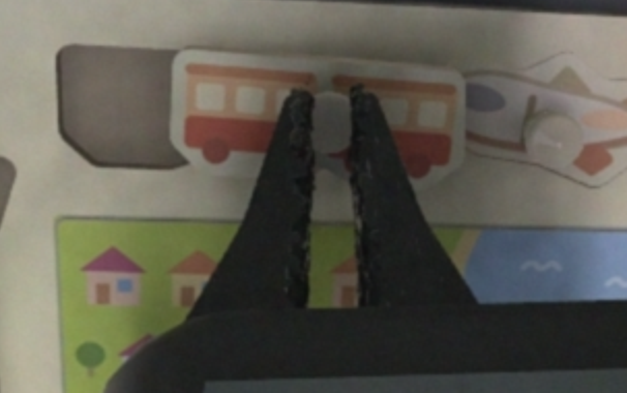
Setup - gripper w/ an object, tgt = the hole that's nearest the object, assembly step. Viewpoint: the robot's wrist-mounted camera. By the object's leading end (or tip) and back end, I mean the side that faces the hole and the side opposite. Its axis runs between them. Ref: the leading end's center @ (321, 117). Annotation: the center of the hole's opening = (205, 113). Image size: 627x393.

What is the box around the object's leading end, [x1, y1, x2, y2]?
[174, 46, 461, 182]
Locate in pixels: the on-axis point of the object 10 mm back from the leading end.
(321, 132)
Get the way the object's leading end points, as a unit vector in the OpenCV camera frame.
[-0.05, -0.22, 0.97]
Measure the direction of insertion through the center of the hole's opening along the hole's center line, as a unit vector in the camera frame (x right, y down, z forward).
[-0.05, -0.24, 0.97]
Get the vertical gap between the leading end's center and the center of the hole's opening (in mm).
1.8 mm
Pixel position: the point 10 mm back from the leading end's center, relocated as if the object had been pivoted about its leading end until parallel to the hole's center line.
(322, 133)
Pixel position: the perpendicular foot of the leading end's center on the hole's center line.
(204, 115)
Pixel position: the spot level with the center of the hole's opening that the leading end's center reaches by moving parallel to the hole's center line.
(321, 114)
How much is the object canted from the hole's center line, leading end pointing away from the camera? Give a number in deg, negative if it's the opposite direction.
+1
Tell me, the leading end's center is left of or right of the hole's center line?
right
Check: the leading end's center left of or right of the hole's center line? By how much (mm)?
right, 24.5 mm
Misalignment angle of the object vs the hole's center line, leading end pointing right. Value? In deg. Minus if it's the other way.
0
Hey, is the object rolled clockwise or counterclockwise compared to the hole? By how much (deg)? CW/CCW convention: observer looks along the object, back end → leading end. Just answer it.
clockwise, 1°
